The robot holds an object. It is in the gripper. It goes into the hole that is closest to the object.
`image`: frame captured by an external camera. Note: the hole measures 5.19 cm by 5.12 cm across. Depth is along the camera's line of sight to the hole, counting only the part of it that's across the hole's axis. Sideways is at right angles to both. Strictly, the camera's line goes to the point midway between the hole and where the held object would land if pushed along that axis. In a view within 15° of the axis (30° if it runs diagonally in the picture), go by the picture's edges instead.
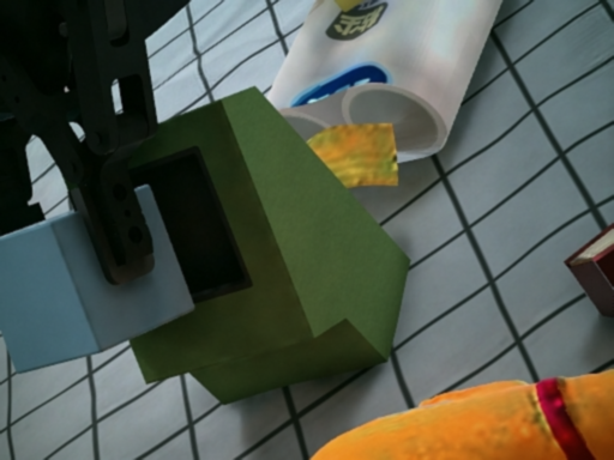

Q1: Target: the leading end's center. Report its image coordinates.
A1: (130, 259)
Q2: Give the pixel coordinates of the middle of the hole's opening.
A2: (169, 234)
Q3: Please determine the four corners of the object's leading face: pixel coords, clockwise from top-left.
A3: (67, 211), (149, 181), (197, 309), (113, 332)
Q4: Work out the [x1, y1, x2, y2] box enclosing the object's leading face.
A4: [67, 181, 197, 332]
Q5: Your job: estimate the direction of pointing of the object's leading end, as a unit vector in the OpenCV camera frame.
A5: [0.62, -0.27, 0.73]
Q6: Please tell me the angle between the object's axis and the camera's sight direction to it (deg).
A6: 49
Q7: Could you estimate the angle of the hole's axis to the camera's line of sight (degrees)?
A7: 39
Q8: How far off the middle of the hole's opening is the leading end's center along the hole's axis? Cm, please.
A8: 0.46 cm
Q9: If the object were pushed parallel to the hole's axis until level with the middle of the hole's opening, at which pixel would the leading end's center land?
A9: (138, 255)
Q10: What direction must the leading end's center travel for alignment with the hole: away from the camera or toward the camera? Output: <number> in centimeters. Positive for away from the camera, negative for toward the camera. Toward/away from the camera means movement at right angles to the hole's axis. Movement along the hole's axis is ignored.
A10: -1.85
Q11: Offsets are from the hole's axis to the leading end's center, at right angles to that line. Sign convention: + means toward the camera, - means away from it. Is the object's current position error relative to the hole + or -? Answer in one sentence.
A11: The error is -.
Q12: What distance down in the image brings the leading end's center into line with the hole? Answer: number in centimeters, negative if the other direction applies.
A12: -0.22
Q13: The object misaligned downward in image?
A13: Yes
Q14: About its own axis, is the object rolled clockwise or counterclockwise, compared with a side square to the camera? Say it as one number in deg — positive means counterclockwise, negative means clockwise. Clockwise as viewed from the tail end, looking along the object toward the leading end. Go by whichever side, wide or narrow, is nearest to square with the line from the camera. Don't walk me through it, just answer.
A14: -3
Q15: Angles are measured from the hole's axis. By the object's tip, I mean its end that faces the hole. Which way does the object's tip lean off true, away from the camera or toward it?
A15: Toward
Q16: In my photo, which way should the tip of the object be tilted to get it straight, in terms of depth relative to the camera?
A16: Away from the camera
